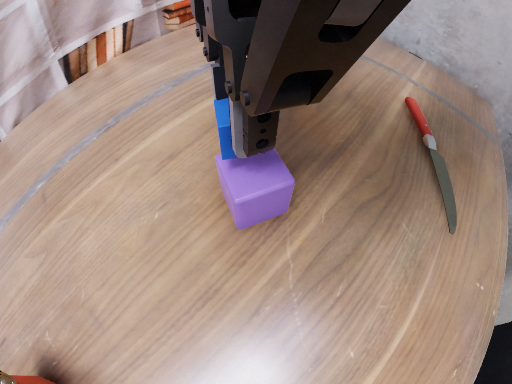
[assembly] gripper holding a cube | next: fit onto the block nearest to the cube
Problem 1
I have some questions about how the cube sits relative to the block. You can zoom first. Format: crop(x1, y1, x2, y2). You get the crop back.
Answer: crop(160, 70, 340, 250)
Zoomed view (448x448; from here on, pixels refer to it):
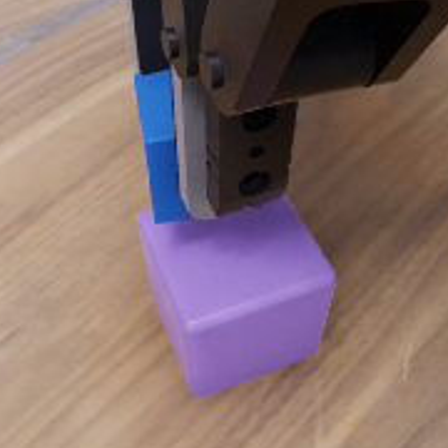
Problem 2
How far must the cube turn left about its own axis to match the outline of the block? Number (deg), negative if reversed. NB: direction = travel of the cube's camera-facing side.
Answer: -10.2
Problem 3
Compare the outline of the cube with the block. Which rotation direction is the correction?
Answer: Counterclockwise
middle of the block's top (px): (233,241)
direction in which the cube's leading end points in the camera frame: [-0.02, 0.55, 0.84]
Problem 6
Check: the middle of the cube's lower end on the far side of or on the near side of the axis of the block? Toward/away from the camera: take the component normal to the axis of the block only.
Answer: far side
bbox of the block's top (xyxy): [136, 171, 339, 329]
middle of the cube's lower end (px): (199,179)
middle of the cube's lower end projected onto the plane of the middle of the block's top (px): (202,226)
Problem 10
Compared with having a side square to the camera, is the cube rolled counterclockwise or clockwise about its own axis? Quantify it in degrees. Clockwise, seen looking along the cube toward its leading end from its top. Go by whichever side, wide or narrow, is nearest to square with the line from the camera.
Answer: counterclockwise, 8.5 deg
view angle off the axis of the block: 39.8 deg
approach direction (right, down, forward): [-0.01, 0.55, 0.83]
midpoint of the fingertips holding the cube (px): (207,131)
